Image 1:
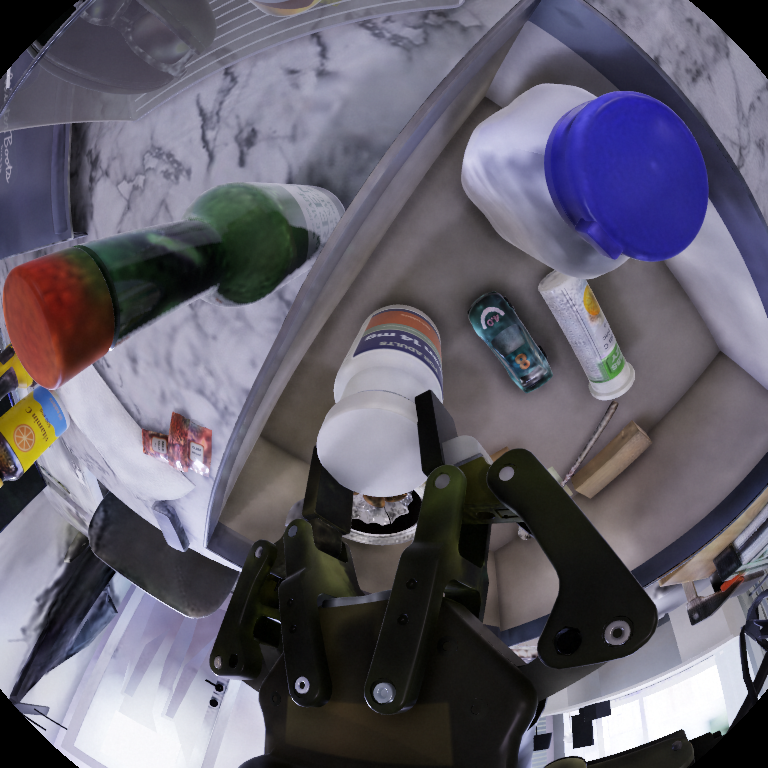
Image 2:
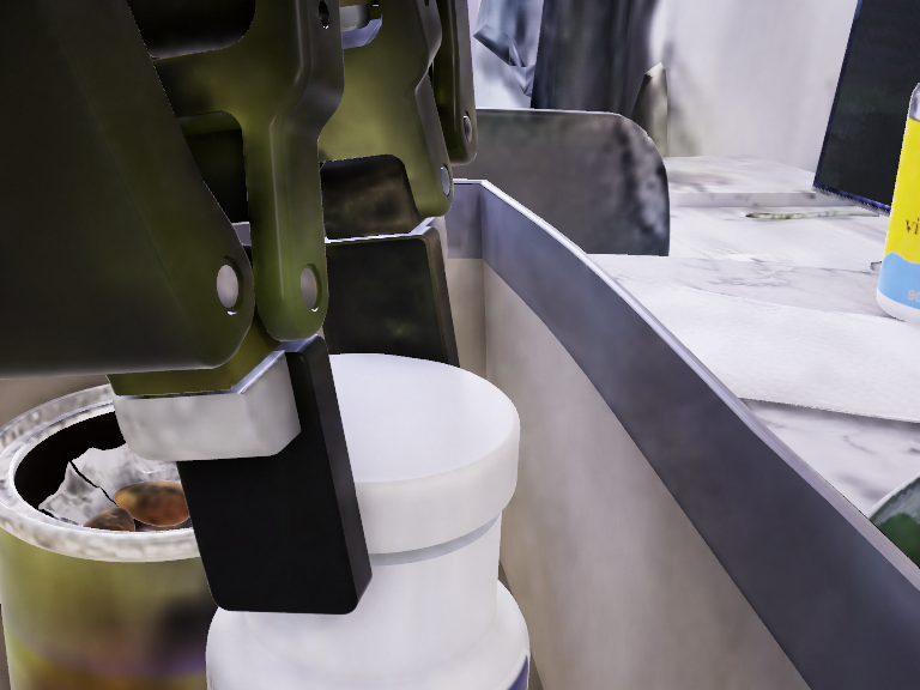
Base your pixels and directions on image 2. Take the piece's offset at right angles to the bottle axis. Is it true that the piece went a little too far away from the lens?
Yes
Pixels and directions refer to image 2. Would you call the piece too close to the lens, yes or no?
No
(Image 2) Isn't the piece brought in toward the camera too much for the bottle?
No
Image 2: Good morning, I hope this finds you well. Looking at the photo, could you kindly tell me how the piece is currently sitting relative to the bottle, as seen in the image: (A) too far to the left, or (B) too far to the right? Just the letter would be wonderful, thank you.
A
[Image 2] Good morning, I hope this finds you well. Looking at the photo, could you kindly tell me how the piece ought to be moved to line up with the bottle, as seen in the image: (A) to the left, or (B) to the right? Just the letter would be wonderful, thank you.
B
